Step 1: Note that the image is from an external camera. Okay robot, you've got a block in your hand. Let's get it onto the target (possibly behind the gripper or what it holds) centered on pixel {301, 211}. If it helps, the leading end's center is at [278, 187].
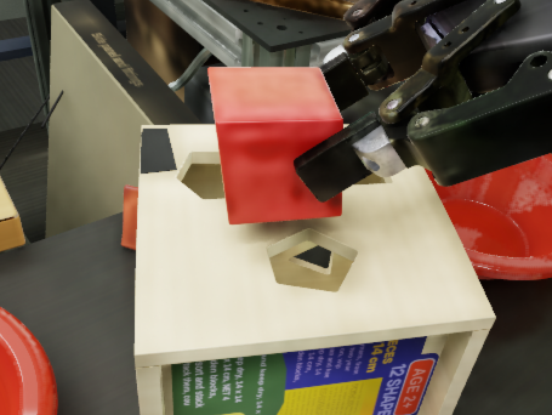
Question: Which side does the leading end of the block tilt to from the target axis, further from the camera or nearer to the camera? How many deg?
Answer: 0 degrees

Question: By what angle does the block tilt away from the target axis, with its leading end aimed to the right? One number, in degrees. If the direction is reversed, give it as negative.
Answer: 1

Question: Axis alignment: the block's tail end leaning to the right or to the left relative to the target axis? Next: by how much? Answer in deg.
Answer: 1 degree left

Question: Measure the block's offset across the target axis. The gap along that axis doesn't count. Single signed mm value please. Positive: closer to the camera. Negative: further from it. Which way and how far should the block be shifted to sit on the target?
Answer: -2.5

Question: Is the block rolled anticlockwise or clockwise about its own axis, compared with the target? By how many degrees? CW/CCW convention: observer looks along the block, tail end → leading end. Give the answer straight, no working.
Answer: 1 degree anticlockwise

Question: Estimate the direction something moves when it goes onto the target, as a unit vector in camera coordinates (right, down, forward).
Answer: [-0.16, 0.76, 0.62]

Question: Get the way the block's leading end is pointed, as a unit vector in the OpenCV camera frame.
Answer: [-0.14, 0.76, 0.63]

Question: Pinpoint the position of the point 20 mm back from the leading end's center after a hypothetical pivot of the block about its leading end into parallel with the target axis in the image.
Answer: [281, 150]

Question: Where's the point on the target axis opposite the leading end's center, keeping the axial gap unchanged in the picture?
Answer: [304, 186]

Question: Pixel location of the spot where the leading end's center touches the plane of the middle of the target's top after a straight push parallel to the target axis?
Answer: [276, 212]
